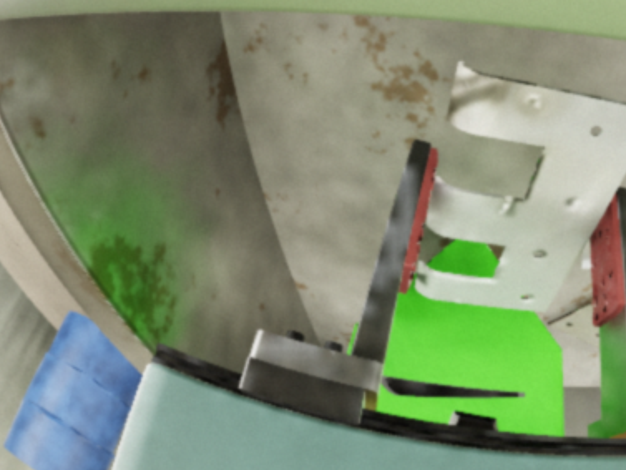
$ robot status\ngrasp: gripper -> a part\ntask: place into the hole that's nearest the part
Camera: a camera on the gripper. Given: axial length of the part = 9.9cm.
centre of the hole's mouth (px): (450, 394)
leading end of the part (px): (480, 303)
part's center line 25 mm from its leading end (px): (494, 267)
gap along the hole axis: 32.1 mm
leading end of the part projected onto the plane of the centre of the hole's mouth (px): (475, 343)
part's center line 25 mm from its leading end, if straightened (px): (485, 264)
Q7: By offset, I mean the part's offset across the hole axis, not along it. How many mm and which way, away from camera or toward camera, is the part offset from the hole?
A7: 25.7 mm away from the camera.
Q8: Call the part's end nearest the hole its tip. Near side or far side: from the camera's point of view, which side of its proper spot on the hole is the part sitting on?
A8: Far side
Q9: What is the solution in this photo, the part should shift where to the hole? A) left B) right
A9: A
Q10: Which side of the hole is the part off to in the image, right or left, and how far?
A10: Right, 8.6 mm
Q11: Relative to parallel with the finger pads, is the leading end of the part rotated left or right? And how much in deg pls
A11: 2° right
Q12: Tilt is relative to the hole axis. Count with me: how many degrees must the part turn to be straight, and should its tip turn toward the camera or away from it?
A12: 2 degrees, toward the camera.
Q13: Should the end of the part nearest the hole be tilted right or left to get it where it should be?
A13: right
